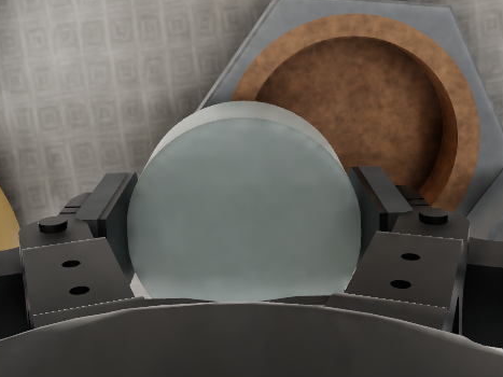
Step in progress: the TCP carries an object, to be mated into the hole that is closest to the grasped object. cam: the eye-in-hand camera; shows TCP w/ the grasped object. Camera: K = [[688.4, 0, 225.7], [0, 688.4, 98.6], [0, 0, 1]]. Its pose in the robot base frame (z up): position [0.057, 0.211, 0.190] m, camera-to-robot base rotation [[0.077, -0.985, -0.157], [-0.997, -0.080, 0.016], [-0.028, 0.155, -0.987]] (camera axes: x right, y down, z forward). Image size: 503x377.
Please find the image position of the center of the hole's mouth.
(351, 141)
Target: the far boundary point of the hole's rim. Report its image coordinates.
(377, 239)
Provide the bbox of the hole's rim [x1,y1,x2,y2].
[245, 36, 457, 242]
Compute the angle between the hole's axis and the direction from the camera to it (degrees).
15
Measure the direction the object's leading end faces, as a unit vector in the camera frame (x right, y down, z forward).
[0.03, -0.17, 0.99]
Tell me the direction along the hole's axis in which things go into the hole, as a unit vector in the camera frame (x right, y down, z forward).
[0.03, -0.16, 0.99]
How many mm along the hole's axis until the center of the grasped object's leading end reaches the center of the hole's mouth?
4.4 mm
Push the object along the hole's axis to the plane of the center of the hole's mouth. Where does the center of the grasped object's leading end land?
(243, 197)
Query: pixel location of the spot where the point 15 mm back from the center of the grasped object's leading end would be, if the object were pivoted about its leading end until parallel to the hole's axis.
(243, 222)
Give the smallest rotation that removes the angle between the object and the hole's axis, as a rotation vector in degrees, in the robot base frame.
[0, 1, 0]
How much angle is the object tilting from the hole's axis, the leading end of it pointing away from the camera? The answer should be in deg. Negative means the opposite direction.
-1
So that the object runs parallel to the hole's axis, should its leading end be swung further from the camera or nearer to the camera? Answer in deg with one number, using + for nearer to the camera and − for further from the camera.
-1
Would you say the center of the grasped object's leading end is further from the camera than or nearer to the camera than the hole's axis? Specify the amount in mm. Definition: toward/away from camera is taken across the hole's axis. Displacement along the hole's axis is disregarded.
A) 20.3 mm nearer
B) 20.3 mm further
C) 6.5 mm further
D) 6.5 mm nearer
C
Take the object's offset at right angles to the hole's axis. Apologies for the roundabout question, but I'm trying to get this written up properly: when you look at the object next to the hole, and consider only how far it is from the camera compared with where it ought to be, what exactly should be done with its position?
Move it closer to the camera
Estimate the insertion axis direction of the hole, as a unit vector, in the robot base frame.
[0.00, 0.00, -1.00]
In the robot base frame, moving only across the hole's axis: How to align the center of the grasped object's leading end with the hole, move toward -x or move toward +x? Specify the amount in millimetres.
16.6 mm +x
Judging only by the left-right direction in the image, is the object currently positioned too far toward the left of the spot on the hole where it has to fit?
Yes
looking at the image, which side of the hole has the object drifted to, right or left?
left
